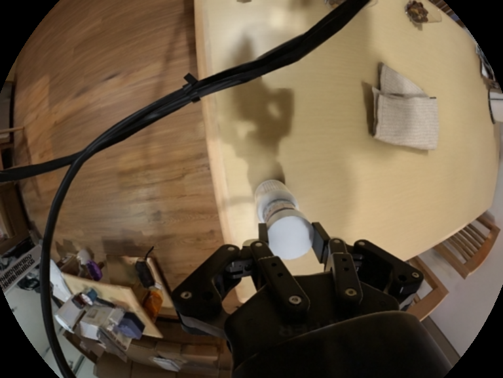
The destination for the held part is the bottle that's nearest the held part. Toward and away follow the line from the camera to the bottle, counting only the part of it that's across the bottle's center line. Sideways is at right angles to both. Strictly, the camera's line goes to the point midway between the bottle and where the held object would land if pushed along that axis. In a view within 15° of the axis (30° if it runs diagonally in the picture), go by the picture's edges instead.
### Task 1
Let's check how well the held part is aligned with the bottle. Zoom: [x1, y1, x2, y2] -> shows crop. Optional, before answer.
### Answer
[240, 180, 340, 280]
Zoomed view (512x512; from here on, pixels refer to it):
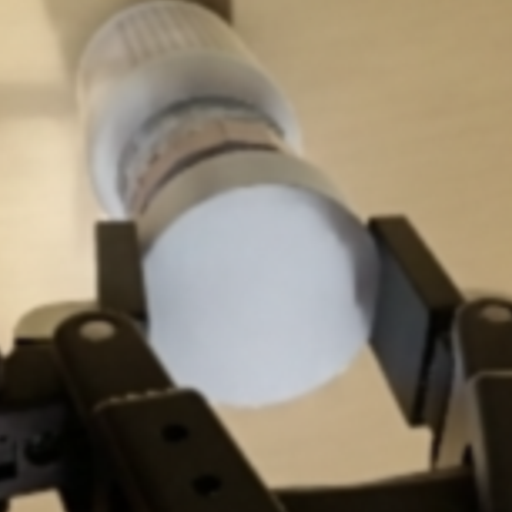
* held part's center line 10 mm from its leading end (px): (255, 285)
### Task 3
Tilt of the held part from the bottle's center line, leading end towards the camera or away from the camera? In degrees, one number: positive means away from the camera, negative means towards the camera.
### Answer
5
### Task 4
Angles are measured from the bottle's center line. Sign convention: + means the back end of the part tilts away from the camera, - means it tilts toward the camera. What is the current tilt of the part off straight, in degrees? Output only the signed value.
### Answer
-5
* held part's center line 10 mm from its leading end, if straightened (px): (259, 287)
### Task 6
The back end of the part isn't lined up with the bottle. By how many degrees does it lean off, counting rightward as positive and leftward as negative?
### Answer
-3°
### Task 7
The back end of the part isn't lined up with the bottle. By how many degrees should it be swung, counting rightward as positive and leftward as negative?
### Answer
+3°
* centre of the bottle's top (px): (231, 228)
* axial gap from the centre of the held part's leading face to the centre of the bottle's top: 14 mm
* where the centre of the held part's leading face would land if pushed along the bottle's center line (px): (232, 228)
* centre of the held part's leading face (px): (247, 261)
